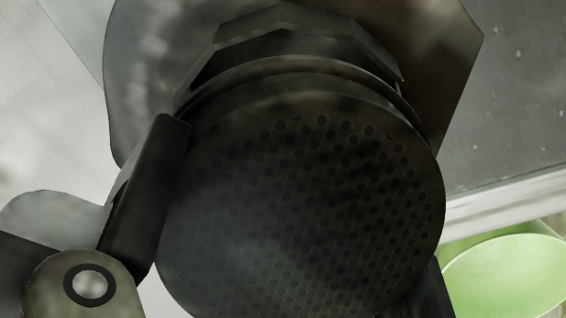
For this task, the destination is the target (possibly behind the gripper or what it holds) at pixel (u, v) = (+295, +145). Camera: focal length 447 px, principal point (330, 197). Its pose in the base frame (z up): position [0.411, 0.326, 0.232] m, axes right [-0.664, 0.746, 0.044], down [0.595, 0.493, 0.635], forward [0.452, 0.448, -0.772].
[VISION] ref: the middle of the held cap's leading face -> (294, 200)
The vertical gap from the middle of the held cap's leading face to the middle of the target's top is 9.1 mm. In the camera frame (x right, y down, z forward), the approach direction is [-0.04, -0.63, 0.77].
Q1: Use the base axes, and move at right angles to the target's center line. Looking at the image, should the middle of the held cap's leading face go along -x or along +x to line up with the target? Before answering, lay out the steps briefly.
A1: Move right ≈ -0.3 mm, along [-0.61, 0.79, 0.00]
Move to the far side ≈ -10.8 mm, along [0.79, 0.61, 0.00]
x: -0.3 × -0.61 + -10.8 × 0.79 = -8.3 mm
So: -x

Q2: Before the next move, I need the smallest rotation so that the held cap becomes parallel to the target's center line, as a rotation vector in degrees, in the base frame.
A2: [3, 13, 0]

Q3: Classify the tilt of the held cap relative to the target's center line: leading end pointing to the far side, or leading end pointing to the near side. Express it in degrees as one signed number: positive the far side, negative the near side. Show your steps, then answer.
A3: If it were straight, the held cap would be seen about 40° from end-on
It's seen about 32° from end-on
Its tail end leans 40 - 32 = 8° to the near side, so its leading end points to the far side
So: 8

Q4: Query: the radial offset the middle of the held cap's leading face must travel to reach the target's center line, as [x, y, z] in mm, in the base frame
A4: [-8.4, -6.8, 0.0]

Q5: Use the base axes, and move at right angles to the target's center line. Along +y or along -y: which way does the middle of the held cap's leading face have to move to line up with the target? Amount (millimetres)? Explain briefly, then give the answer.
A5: Move right ≈ -0.3 mm, along [-0.61, 0.79, 0.00]
Move to the far side ≈ -10.8 mm, along [0.79, 0.61, 0.00]
y: -0.3 × 0.79 + -10.8 × 0.61 = -6.8 mm
So: 6.8 mm -y

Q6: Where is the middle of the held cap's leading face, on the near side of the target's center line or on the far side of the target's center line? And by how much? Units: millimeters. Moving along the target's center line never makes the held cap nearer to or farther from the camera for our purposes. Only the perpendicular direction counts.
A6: 10.8 mm to the far side

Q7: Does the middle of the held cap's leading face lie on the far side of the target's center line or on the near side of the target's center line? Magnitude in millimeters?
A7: 10.8 mm to the far side

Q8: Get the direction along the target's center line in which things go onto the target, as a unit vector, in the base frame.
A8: [0.00, 0.00, -1.00]

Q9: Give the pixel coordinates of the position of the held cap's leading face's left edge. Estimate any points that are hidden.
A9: (141, 209)

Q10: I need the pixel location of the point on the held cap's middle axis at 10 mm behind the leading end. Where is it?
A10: (301, 221)

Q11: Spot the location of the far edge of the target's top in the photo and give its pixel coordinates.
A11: (292, 233)

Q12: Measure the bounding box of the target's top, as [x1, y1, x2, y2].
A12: [172, 21, 416, 233]

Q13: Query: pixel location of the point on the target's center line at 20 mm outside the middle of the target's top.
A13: (293, 193)

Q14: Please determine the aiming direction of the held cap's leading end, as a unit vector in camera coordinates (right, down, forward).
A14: [-0.23, -0.50, 0.84]

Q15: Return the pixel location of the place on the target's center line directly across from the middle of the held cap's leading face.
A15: (294, 166)

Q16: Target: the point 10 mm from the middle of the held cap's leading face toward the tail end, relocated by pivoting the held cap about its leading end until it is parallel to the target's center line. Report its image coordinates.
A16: (294, 226)

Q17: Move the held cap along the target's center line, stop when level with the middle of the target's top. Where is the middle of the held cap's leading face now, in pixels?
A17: (295, 179)

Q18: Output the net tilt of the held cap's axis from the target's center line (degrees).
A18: 14
